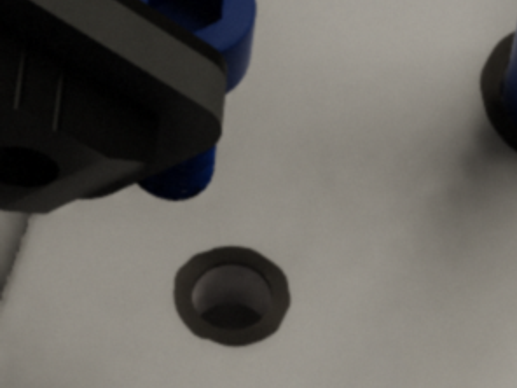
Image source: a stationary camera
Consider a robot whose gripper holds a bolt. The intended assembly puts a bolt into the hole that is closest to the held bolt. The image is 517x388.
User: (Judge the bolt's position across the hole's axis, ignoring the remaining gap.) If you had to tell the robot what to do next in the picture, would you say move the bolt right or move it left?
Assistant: I'd say move it right.
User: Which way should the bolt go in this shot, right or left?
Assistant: It should go right.
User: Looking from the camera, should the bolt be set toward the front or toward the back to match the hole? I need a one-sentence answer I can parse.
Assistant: It should be set toward the back.
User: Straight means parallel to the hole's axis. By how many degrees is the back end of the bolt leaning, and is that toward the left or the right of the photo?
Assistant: 3°, toward the right.
